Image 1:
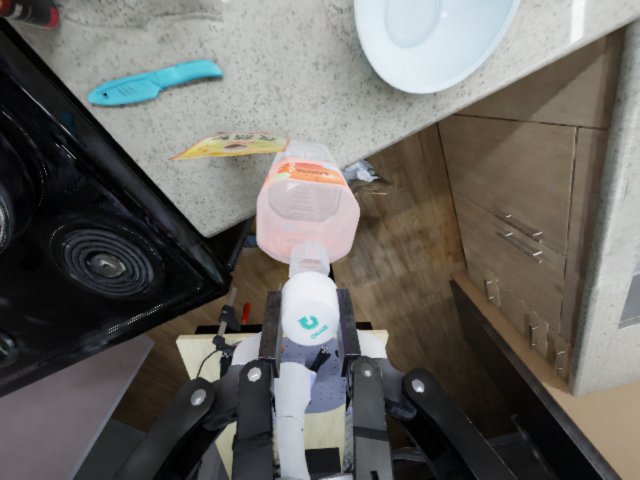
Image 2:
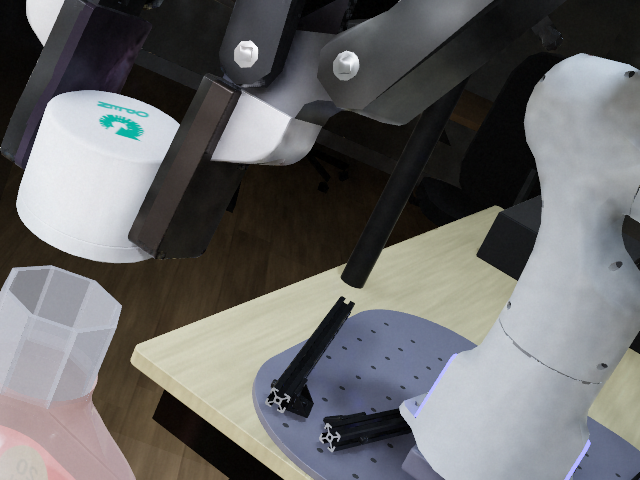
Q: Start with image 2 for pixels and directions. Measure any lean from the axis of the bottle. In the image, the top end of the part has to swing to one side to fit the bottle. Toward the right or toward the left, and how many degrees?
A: Toward the right, 5°

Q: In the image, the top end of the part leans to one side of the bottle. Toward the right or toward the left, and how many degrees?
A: Toward the left, 5°

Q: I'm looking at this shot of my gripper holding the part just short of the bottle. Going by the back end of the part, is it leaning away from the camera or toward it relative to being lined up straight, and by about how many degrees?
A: Toward the camera, 7°

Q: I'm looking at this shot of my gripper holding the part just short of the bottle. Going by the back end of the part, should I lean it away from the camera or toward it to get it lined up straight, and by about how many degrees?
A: Away from the camera, 7°

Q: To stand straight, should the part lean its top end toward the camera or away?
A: away
